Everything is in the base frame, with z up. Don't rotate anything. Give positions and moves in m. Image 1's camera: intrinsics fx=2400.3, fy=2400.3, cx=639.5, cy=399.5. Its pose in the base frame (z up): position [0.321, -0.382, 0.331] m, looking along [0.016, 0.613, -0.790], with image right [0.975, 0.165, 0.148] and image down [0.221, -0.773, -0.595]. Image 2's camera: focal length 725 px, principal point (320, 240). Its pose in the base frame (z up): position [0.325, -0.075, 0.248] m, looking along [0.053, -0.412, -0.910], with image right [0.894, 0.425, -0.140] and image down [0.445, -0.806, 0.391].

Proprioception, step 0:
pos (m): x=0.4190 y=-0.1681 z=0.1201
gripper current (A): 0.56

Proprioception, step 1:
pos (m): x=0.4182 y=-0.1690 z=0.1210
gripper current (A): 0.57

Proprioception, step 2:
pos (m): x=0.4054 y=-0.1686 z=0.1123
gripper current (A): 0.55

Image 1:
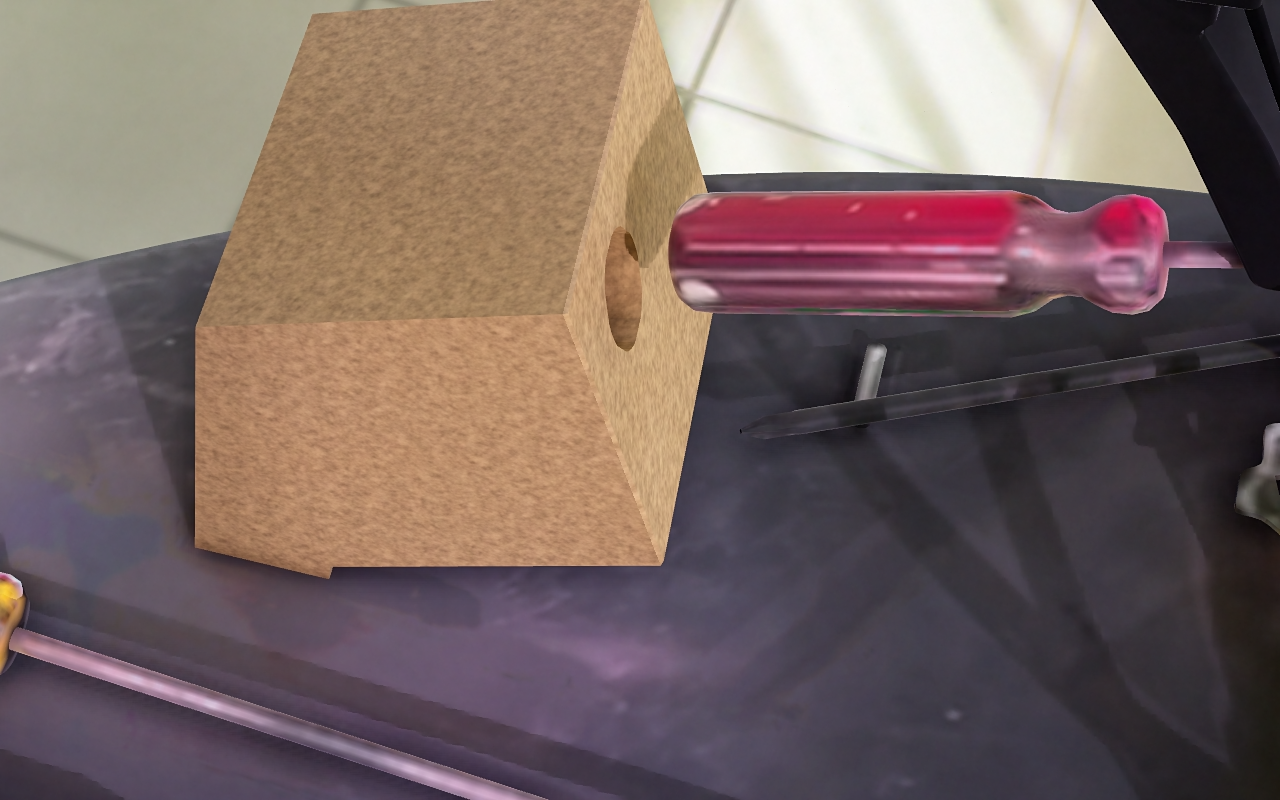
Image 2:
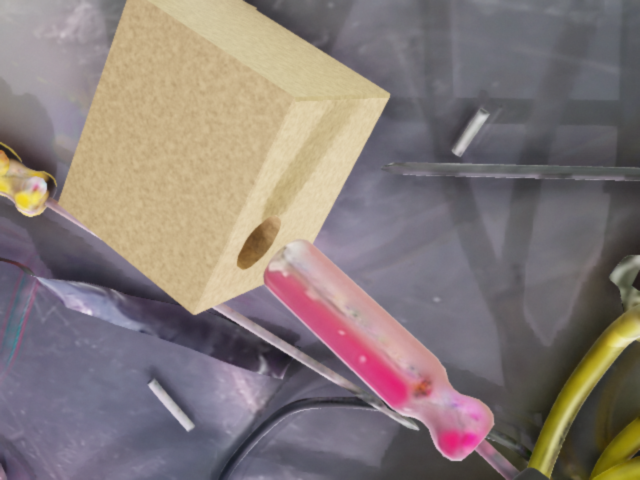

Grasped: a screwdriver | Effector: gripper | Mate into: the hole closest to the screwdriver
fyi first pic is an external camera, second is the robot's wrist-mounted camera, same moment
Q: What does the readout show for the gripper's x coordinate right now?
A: 0.4054

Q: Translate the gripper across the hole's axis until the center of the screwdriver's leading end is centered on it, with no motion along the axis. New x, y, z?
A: x=0.4070 y=-0.1713 z=0.1084
